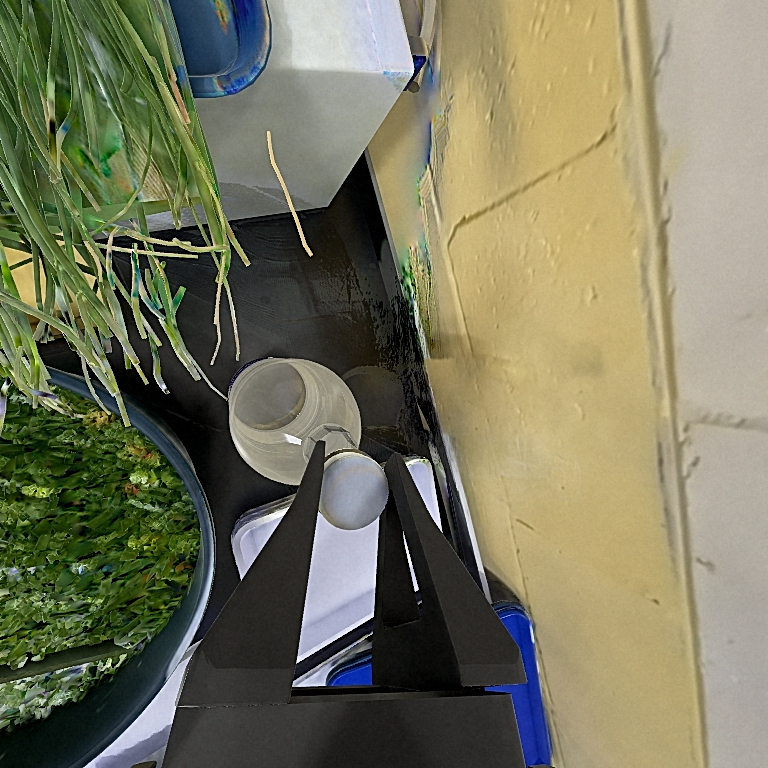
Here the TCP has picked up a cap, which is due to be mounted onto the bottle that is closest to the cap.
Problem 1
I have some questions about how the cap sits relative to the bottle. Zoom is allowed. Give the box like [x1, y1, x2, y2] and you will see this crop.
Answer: [250, 400, 400, 550]
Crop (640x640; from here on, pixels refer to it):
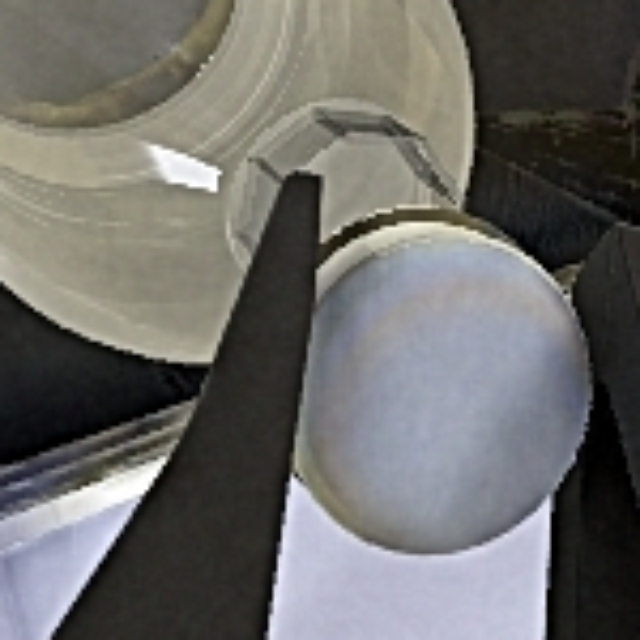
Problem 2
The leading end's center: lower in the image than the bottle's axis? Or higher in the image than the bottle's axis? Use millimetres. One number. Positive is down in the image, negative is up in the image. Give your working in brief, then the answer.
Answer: Leading end at (414, 361), bottle at (368, 233)
Gap along the axis ≈ 18.4 mm
Pushed straight on, it lands at (361, 304)
Its miss has a component of 70.1 px down in the image
Scale that way ≈ 8.16 px/mm
Offset = 70.1 / 8.16 = 8.6 mm
Answer: 8.6
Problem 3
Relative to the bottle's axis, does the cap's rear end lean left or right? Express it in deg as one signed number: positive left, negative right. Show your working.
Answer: Leading end at (414, 361)
10 mm back along its center line: (430, 378)
If it were straight, that would be at (448, 398)
The difference has a component of 16.9 px left
At about 9.57 px/mm, that's 16.9 / 9.57 = 1.8 mm
Its rear end leans asin(1.8 / 10) = 10° that way, so its leading end points right
Answer: 10
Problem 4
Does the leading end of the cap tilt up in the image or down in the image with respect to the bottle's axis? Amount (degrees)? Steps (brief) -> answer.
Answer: Leading end at (414, 361)
10 mm back along its center line: (430, 378)
If it were straight, that would be at (448, 398)
The difference has a component of 21.2 px up in the image
At about 9.65 px/mm, that's 21.2 / 9.65 = 2.2 mm
Its rear end leans asin(2.2 / 10) = 13° that way, so its leading end points down in the image
Answer: 13° down
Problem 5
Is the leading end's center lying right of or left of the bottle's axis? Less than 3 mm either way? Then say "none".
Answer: none
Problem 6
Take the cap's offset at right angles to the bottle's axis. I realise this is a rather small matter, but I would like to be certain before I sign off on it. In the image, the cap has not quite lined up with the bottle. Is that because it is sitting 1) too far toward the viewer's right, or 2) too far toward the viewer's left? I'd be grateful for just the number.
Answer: 2
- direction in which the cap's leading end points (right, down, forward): [-0.27, 0.14, 0.95]
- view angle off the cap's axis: 13°
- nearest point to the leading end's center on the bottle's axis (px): (422, 282)
